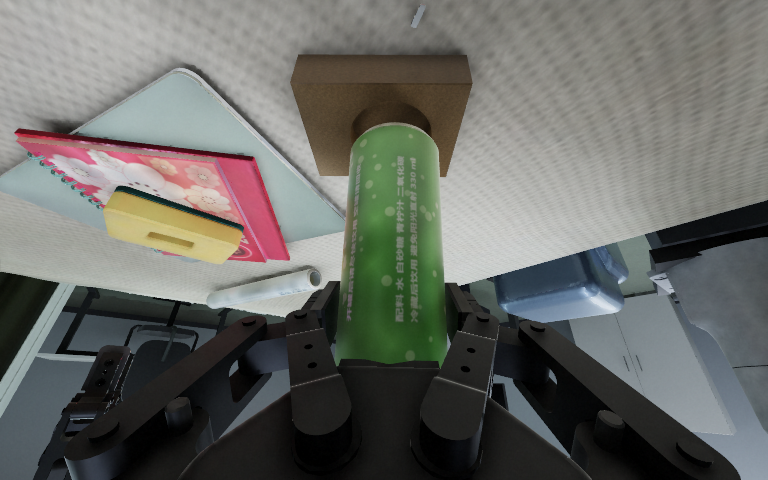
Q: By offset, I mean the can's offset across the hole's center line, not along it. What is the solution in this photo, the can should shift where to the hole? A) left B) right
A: A
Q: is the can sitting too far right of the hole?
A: yes
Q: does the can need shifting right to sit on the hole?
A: no
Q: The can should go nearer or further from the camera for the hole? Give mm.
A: Further, 7.8 mm.
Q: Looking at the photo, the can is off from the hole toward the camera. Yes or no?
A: Yes
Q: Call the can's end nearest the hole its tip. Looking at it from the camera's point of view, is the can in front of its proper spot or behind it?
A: front
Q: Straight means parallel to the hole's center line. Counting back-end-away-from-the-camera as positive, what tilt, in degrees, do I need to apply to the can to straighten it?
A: -9 degrees
